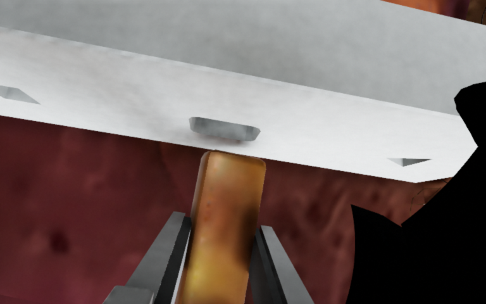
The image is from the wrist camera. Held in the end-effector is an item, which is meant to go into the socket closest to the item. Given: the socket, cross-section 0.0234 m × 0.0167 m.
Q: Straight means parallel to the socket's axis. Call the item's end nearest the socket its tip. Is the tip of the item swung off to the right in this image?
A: Yes.

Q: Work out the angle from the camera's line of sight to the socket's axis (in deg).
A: 71

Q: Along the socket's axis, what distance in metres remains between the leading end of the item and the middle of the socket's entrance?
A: 0.006 m

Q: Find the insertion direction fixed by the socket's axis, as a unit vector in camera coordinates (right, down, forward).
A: [0.13, -0.96, 0.25]

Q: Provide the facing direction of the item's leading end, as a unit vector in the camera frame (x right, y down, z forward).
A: [0.17, -0.98, 0.12]

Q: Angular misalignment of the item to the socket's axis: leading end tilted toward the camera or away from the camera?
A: Toward

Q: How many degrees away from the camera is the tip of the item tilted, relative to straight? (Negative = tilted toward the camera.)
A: -8°

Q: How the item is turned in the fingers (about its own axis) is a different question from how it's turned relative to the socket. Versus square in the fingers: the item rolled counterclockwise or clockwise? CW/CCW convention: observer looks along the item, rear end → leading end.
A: Clockwise

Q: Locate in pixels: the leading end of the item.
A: (234, 154)

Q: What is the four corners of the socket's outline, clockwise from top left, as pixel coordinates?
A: (188, 115), (262, 128), (253, 142), (190, 131)

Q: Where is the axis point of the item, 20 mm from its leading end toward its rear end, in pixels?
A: (224, 211)

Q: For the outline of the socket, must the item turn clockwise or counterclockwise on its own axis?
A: Counterclockwise

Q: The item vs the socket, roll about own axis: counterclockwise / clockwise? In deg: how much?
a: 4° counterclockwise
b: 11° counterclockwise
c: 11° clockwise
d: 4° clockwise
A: c

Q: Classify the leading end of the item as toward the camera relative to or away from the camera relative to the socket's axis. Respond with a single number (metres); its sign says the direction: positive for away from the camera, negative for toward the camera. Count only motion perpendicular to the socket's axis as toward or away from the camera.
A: 0.006

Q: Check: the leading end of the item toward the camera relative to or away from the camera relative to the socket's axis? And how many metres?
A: 0.006 m away

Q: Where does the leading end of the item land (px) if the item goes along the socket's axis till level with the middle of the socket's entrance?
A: (237, 137)

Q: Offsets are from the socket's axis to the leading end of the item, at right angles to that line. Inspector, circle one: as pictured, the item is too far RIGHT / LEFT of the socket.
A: Right

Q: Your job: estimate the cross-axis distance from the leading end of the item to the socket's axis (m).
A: 0.008
